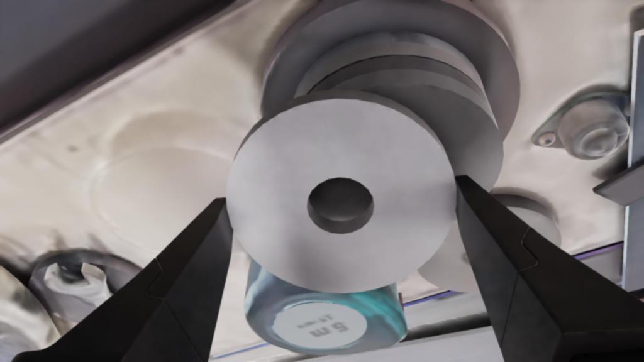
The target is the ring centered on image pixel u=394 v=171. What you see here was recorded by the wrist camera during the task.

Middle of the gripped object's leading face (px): (340, 194)
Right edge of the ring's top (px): (503, 162)
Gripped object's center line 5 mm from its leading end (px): (340, 202)
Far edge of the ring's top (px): (395, 237)
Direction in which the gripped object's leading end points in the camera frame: [0.03, -0.50, 0.86]
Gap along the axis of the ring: 10 mm
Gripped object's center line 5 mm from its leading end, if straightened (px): (340, 205)
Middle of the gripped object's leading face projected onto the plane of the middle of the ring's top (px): (339, 172)
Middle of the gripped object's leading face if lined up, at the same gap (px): (396, 193)

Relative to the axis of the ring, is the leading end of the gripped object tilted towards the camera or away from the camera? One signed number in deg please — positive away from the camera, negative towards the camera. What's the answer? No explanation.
+16
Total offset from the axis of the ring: 19 mm
